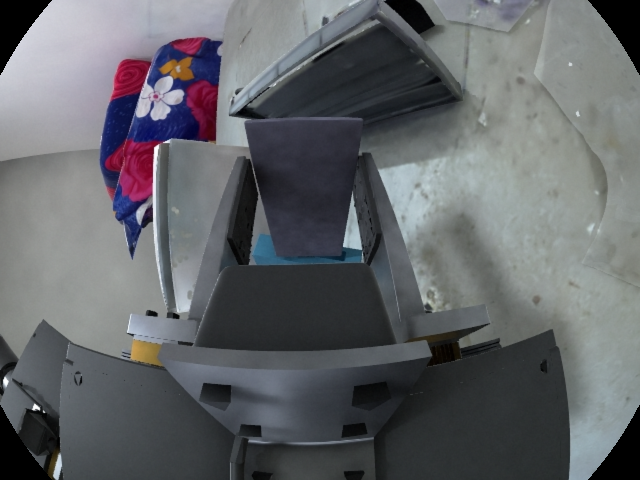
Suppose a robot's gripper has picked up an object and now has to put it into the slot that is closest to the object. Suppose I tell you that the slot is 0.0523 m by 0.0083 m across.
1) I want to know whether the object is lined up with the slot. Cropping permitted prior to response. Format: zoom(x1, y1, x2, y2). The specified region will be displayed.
zoom(200, 90, 480, 370)
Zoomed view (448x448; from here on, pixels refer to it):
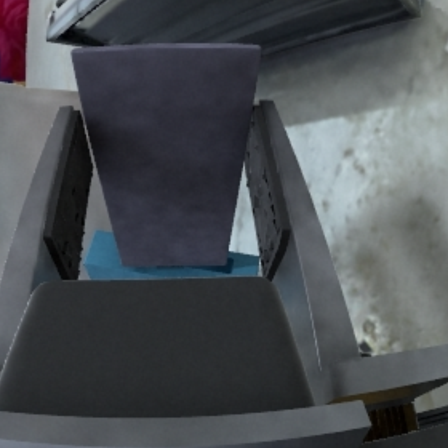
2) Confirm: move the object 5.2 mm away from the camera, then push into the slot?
Not yet. Twist the object 12° clockwise, as seen from its rear end. Then make that move, and guide it straight in.
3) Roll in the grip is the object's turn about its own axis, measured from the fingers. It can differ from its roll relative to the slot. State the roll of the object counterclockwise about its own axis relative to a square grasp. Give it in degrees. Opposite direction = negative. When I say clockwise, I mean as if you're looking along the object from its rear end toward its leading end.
-1
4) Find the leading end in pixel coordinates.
[173, 264]
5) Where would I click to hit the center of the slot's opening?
[177, 257]
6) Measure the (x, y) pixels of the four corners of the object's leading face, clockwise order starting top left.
[122, 262], [225, 260], [225, 266], [122, 267]
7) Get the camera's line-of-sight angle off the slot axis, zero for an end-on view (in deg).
30°
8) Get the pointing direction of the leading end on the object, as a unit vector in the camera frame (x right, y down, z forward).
[-0.02, 0.54, 0.84]
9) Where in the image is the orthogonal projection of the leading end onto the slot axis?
[177, 254]
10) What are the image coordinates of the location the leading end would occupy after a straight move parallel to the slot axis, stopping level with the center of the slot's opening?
[174, 267]
